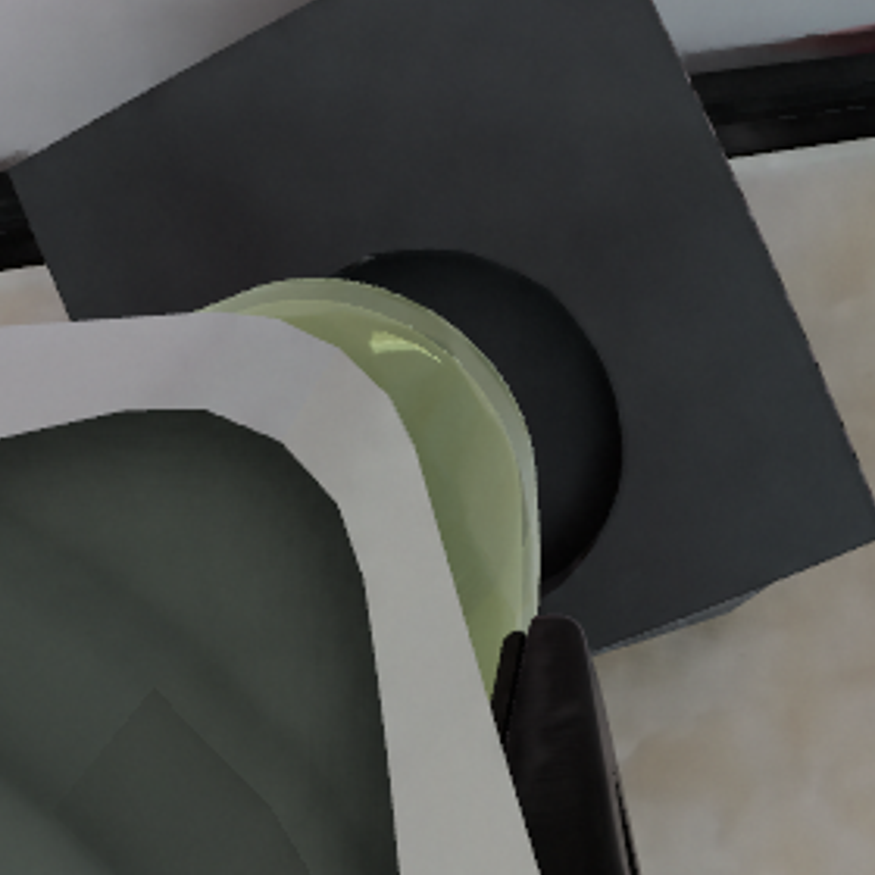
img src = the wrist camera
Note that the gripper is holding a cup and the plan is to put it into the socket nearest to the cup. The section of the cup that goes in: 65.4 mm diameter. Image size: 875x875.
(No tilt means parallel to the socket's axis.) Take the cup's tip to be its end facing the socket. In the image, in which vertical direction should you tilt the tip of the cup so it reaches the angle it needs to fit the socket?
Down

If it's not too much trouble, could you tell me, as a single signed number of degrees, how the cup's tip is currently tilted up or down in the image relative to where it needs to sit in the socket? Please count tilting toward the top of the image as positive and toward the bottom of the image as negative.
+12°

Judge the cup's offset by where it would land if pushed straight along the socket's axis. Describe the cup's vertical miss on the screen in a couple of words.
Too far up

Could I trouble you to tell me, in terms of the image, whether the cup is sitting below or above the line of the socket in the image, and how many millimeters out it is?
Above, 1.4 mm

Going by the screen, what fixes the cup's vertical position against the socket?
Bring it lower

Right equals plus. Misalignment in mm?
-7.6 mm

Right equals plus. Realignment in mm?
7.6 mm

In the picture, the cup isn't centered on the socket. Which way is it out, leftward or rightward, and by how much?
Leftward, 7.6 mm
